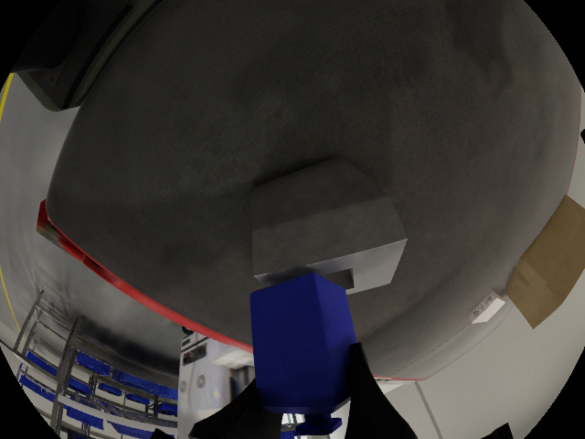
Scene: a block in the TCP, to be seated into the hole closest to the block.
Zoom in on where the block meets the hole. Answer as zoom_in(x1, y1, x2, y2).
zoom_in(120, 109, 450, 439)
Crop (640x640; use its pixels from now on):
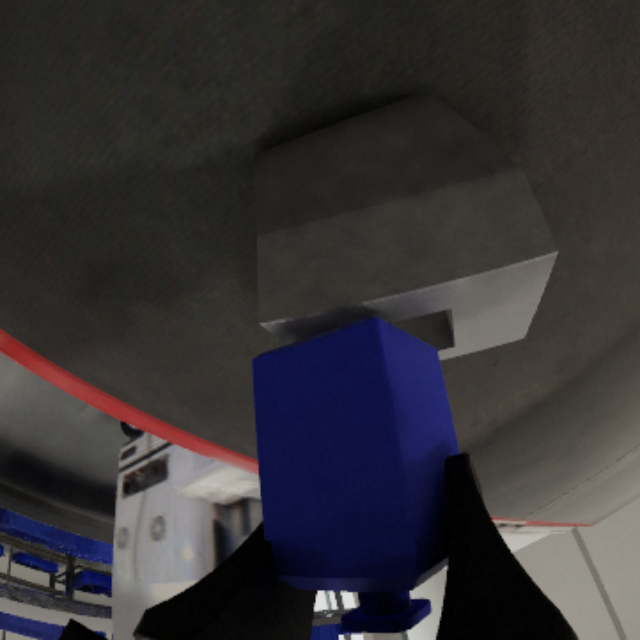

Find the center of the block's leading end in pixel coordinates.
(348, 351)

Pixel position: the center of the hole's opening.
(391, 344)

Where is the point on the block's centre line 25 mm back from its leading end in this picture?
(359, 424)

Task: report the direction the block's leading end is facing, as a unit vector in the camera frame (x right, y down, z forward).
[-0.12, -0.79, 0.60]

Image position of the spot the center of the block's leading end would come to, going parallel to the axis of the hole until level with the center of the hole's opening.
(346, 336)

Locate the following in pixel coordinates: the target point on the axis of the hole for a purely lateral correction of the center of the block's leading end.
(393, 358)

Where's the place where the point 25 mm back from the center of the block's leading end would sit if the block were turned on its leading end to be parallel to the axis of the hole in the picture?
(358, 424)

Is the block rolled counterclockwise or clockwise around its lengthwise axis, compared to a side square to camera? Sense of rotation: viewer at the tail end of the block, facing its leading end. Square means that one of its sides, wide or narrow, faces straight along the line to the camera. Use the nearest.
counterclockwise

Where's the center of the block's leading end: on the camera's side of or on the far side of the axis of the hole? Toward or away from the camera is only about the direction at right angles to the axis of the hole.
camera's side

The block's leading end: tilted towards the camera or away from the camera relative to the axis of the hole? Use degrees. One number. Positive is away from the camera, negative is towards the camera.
1

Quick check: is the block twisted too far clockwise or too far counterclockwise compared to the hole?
counterclockwise

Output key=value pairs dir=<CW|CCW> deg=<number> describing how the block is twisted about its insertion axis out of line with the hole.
dir=CCW deg=18

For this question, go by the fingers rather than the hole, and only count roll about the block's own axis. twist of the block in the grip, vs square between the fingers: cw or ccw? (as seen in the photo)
ccw

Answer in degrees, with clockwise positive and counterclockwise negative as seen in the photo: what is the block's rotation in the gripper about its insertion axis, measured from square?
-9°
